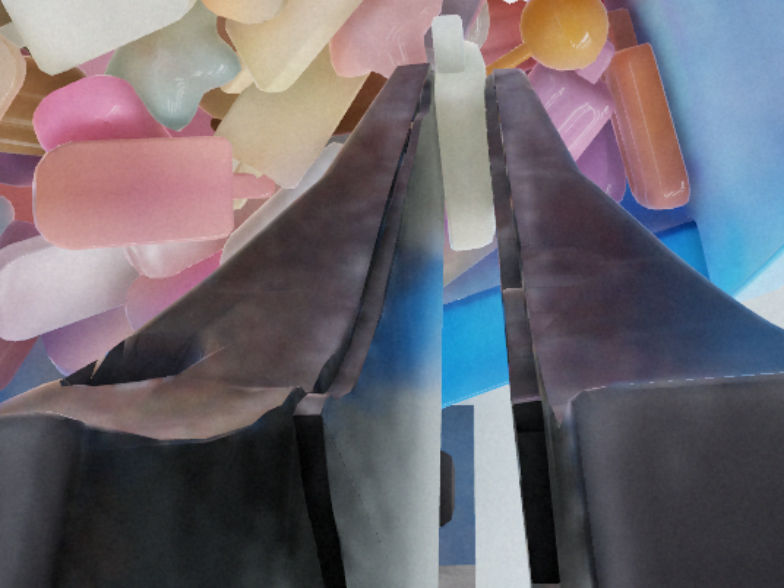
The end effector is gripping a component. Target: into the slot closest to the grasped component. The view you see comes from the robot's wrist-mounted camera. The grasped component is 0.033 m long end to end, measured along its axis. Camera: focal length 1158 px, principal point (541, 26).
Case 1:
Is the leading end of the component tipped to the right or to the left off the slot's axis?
Right
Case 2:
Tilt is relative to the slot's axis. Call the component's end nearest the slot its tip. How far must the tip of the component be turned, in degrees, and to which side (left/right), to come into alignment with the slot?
5 degrees, left
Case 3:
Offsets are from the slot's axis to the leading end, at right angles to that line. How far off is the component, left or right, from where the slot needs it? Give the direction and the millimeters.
5.5 mm right
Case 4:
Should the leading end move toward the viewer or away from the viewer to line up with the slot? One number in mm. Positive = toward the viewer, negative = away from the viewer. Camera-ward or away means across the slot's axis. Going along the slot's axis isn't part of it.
-5.2
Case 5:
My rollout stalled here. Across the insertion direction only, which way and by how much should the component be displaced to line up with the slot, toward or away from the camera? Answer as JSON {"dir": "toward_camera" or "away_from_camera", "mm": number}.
{"dir": "away_from_camera", "mm": 5.2}
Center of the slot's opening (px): (434, 487)
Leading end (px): (473, 229)
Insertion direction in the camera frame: [-0.04, 0.85, 0.52]
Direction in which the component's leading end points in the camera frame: [0.04, 0.86, 0.51]
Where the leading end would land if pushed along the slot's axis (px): (468, 514)
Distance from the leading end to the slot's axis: 7.6 mm
